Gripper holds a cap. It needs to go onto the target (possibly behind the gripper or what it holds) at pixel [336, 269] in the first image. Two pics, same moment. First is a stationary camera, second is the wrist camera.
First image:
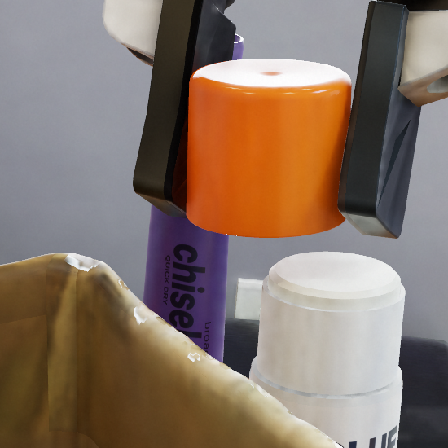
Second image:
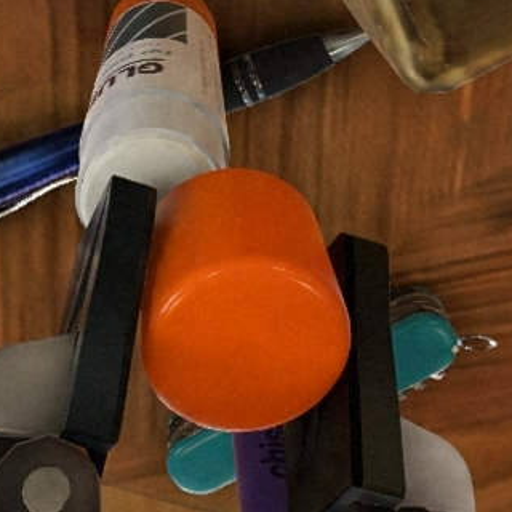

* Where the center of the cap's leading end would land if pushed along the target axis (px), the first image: (264, 261)

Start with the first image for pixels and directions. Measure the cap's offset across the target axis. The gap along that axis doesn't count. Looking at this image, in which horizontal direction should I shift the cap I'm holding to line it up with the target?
To the right.

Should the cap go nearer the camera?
Yes

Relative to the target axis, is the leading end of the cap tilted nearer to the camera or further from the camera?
Nearer
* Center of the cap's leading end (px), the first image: (267, 216)
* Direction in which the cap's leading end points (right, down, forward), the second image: [-0.14, -0.33, 0.93]
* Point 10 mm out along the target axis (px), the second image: (149, 237)
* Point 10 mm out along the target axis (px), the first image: (340, 215)

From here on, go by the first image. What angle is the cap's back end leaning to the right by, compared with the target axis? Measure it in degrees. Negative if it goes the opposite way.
-3

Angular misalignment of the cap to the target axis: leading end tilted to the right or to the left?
Right
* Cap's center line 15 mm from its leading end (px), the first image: (267, 131)
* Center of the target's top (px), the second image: (150, 206)
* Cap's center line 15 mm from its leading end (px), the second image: (243, 306)
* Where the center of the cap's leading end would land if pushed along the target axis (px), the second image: (227, 220)
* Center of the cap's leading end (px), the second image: (231, 246)
